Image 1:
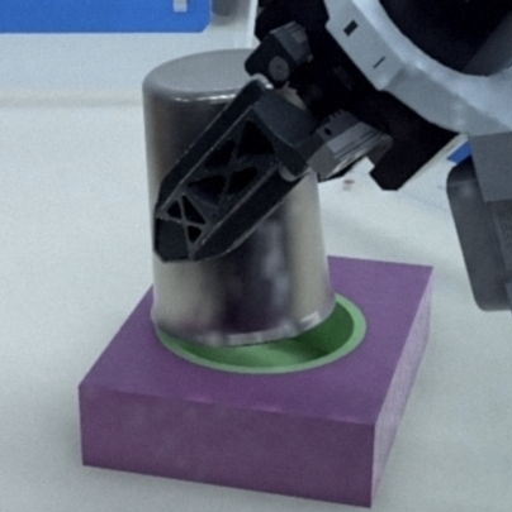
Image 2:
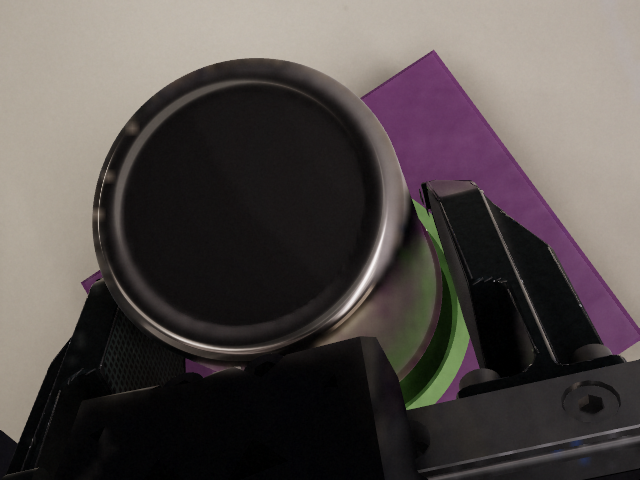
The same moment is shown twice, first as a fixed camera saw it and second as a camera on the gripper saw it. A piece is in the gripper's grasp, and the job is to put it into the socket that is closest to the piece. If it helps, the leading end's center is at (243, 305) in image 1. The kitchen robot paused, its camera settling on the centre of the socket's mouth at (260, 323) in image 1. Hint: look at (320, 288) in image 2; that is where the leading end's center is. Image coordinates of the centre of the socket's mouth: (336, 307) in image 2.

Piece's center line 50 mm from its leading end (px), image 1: (229, 159)
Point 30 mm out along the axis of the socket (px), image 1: (260, 238)
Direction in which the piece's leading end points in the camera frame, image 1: [0.11, 0.89, 0.45]
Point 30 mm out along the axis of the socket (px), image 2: (325, 297)
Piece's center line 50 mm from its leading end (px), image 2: (278, 243)
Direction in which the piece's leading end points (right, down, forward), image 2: [0.16, 0.23, 0.96]
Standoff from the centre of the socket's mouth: 5.9 mm
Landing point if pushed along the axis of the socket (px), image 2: (323, 290)
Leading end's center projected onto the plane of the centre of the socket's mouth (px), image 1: (243, 321)

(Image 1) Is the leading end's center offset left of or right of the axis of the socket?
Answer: Left

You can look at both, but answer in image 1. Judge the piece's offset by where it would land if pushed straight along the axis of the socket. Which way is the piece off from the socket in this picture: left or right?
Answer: left

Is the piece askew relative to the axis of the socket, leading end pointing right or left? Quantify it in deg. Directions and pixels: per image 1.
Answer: Right, 5 degrees

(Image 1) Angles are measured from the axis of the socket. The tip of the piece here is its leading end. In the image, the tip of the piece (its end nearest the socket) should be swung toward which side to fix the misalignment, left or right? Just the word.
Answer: left

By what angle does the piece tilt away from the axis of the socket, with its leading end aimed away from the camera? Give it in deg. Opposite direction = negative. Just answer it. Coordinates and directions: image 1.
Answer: -1

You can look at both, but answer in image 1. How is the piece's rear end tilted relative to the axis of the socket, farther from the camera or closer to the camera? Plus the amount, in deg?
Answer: Farther, 1 degree

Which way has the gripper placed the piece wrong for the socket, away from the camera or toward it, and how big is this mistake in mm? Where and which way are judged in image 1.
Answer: Away from the camera, 0.7 mm.

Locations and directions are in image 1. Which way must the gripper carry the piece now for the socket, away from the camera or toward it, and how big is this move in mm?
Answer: Toward the camera, 0.7 mm.

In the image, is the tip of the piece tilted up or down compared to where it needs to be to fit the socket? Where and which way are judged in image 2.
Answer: down
